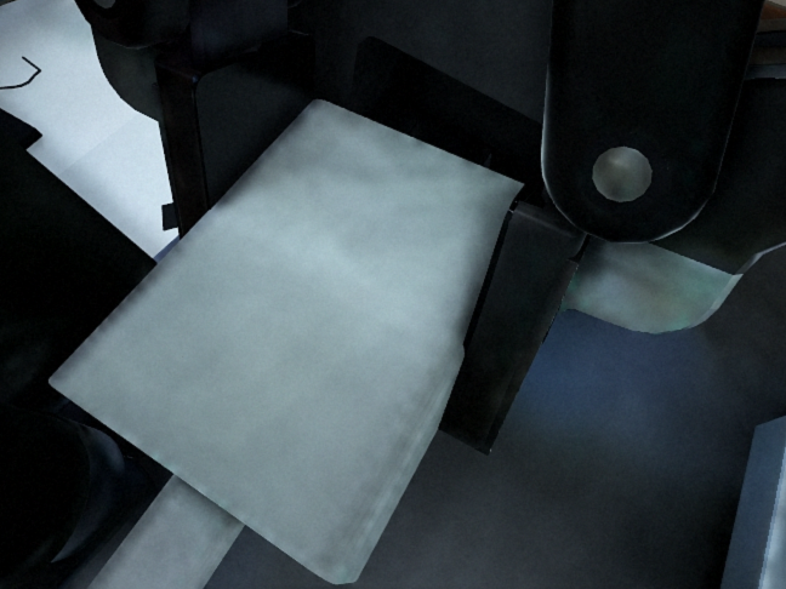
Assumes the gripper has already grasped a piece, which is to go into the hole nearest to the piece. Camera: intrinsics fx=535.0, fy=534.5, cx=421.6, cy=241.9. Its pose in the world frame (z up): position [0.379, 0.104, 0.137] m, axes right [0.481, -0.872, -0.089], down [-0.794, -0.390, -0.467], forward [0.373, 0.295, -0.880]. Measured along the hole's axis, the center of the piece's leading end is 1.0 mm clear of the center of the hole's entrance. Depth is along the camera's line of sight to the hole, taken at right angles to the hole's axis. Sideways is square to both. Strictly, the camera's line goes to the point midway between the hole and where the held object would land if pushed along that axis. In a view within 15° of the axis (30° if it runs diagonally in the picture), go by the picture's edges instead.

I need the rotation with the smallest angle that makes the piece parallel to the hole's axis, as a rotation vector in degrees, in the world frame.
[0, 12, 0]
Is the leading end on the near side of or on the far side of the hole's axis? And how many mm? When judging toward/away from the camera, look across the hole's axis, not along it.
0 mm
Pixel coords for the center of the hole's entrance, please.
(451, 143)
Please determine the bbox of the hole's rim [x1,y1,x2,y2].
[345, 28, 590, 244]
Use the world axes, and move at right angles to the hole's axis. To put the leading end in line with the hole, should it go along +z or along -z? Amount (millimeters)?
0 mm
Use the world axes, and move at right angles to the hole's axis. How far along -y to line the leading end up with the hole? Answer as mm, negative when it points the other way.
0
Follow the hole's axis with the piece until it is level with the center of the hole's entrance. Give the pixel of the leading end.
(452, 142)
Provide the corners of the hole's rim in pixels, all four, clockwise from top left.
(359, 28), (590, 149), (532, 244), (345, 138)
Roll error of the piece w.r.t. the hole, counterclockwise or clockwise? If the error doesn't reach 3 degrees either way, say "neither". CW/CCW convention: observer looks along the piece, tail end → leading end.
Counterclockwise
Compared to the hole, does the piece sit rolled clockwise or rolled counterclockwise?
Counterclockwise
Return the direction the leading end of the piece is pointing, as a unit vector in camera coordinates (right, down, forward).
[0.49, -0.74, 0.45]
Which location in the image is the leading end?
(450, 145)
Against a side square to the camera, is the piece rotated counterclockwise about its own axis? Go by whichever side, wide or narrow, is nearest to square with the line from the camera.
Yes
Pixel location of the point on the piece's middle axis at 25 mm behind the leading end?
(363, 268)
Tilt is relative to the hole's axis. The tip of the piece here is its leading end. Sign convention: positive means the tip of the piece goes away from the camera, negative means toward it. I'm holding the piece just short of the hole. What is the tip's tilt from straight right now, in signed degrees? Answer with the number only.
-11
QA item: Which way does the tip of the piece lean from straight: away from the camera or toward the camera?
The tip leans 11° toward the camera.
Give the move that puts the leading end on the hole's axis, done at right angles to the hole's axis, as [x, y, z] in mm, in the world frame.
[-0.1, 0.3, -0.2]
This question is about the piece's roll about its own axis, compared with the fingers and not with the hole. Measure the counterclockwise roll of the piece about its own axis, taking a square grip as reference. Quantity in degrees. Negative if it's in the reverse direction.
-1
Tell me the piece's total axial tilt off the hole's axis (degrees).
12
